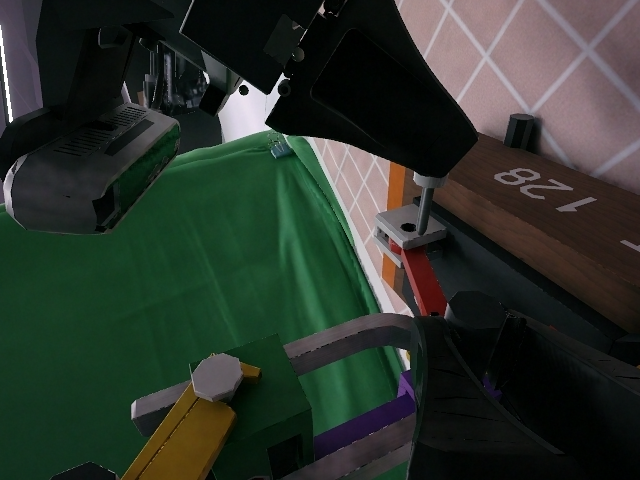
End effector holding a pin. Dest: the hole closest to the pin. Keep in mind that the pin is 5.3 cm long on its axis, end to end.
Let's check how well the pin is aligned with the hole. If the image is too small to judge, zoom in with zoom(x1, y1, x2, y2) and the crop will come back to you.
zoom(370, 160, 480, 270)
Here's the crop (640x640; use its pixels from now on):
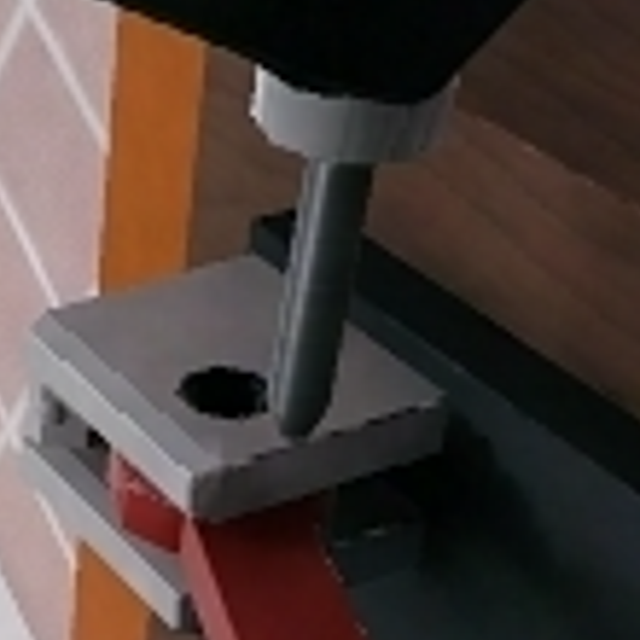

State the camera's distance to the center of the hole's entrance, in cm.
18.6 cm

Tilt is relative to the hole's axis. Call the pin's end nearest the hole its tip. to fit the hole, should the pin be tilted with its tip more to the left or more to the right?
right

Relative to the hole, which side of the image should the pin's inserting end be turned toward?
Right

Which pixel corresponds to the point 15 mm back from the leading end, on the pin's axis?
(322, 266)

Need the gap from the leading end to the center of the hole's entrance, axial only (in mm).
1.4

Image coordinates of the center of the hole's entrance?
(227, 393)

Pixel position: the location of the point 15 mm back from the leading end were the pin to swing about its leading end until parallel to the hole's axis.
(314, 273)

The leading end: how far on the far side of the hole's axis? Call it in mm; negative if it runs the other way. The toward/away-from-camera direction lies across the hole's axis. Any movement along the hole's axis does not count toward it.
-7.1

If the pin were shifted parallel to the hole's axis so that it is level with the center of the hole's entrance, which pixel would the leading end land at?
(289, 448)

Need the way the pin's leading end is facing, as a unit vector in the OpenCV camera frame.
[-0.02, 0.86, 0.51]

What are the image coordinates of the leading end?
(291, 434)

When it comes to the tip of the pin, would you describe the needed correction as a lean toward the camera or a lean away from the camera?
Away

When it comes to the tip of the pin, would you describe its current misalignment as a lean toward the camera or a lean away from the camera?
Toward

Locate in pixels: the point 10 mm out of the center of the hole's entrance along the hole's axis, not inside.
(240, 291)
